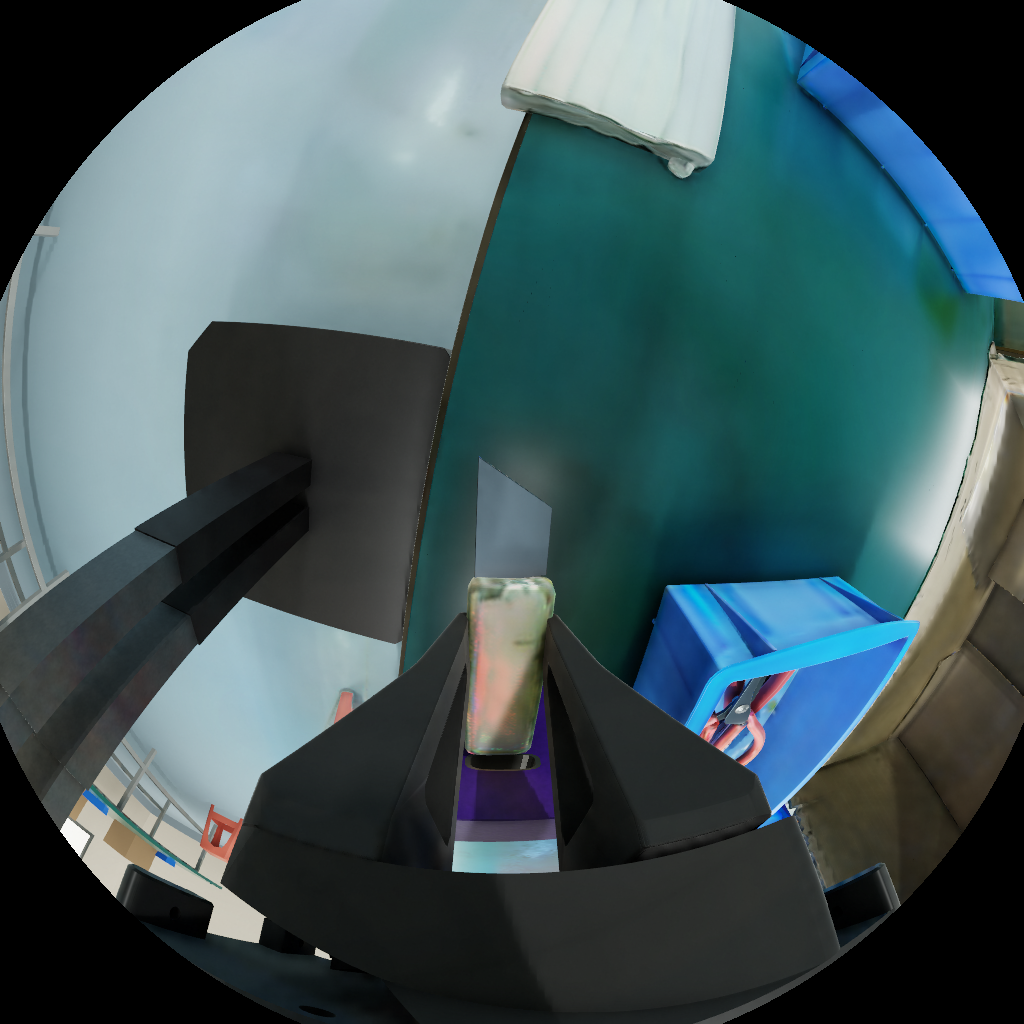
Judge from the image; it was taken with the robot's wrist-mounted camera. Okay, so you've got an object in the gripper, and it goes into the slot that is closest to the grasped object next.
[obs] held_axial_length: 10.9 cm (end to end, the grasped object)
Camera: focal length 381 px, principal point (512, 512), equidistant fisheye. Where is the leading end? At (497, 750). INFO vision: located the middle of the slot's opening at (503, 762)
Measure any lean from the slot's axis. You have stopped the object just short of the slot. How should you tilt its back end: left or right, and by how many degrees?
Right, 2°

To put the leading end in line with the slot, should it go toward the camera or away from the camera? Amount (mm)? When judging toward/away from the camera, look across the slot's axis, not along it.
toward, 1.5 mm

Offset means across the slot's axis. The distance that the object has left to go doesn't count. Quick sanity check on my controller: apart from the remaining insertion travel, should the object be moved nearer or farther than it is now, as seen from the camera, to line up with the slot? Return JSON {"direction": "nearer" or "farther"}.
{"direction": "nearer"}

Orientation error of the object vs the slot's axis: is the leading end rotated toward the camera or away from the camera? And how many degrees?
toward, 1°

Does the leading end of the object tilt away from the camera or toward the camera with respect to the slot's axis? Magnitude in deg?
toward, 1°
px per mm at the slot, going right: 2.6
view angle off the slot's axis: 31°
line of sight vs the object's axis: 34°
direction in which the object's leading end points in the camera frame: [-0.07, 0.94, 0.34]
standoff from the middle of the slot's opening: 6.1 mm
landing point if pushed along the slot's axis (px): (496, 758)
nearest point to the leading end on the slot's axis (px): (504, 754)
